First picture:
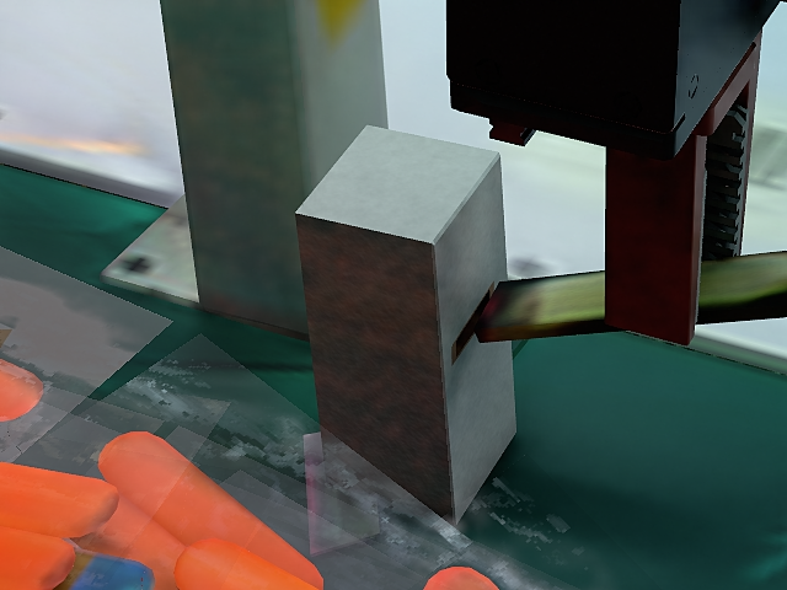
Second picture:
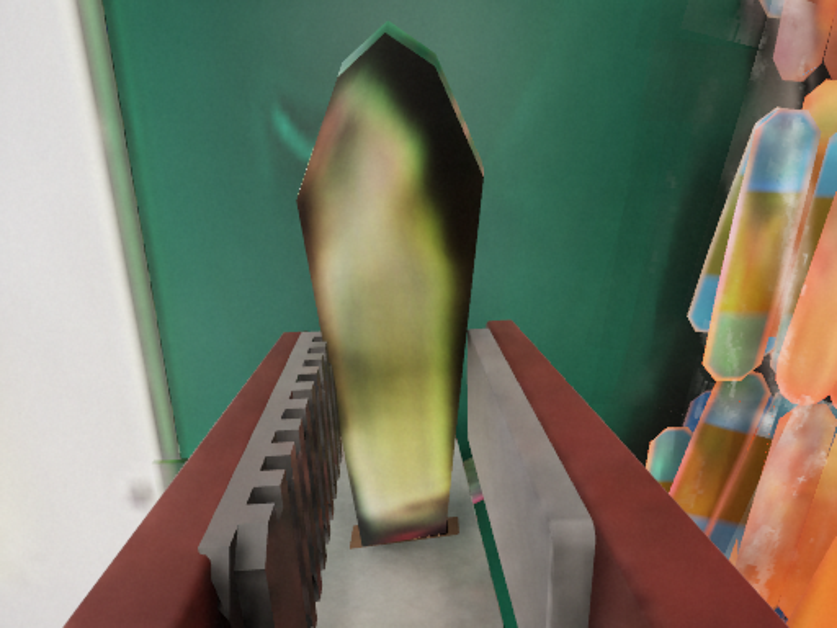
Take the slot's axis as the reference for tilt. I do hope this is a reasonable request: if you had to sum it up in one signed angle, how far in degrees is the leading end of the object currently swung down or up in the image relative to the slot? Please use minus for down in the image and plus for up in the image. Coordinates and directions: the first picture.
-16°

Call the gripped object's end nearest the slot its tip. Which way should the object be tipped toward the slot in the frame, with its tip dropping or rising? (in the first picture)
rising

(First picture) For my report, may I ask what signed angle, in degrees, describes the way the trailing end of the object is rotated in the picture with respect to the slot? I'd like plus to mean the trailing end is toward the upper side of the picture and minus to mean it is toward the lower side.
+16°

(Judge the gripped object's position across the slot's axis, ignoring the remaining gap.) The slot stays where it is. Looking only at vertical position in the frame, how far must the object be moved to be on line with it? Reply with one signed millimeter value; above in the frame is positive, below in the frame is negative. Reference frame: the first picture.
-3.1 mm

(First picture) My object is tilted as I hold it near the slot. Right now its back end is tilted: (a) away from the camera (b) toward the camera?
b

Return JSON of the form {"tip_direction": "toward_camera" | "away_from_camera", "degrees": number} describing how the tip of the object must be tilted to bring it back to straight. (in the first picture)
{"tip_direction": "toward_camera", "degrees": 14}

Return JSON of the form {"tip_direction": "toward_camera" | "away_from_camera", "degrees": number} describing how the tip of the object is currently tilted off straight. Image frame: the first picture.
{"tip_direction": "away_from_camera", "degrees": 14}

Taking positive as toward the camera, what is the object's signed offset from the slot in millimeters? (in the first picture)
+2.3 mm

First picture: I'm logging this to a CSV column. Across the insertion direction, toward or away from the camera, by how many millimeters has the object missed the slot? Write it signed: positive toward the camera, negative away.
2.3
